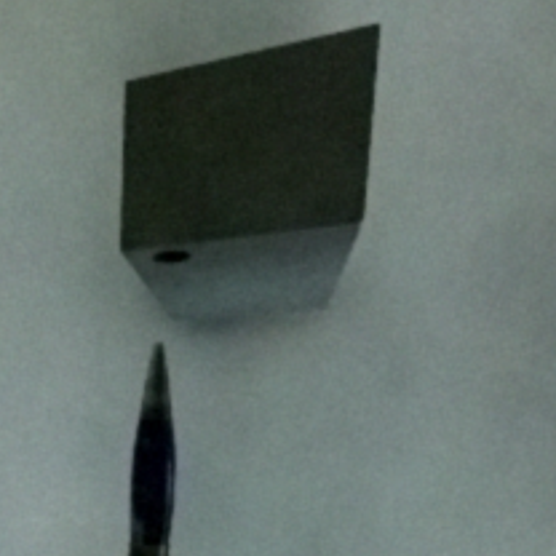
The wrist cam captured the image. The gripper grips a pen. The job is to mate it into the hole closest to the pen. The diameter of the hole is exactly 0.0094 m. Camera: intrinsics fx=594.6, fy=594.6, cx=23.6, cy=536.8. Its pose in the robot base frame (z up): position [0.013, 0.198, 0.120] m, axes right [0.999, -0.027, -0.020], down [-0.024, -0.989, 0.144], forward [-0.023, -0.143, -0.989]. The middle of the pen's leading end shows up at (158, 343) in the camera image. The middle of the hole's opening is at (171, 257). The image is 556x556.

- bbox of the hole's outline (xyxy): [151, 250, 191, 263]
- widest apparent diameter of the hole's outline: 40 px
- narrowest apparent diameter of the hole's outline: 12 px
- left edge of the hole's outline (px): (151, 258)
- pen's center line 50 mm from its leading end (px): (150, 537)
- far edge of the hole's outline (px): (170, 263)
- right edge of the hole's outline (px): (191, 255)
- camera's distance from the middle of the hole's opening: 16.5 cm
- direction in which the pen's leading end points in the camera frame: [0.01, -0.99, -0.16]
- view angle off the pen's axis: 81.0°
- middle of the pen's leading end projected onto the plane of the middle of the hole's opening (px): (161, 259)
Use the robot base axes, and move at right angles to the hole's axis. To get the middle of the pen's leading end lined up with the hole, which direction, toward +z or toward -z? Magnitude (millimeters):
+z, 2 mm
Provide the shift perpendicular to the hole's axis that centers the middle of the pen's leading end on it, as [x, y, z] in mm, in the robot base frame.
[1.9, -0.1, 2.2]
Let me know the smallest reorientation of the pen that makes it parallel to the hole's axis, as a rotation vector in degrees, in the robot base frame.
[-1, 0, 0]
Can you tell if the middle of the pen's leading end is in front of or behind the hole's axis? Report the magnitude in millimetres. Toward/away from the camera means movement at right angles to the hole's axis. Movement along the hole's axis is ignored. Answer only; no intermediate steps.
behind, 2 mm
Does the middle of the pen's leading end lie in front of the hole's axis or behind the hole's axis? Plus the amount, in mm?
behind, 2 mm
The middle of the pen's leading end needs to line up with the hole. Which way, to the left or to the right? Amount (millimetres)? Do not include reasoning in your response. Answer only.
right, 2 mm
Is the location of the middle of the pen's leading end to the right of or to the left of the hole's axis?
left
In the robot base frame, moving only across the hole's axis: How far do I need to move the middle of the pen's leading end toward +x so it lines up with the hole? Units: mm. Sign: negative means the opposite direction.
2
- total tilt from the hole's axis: 0.7°
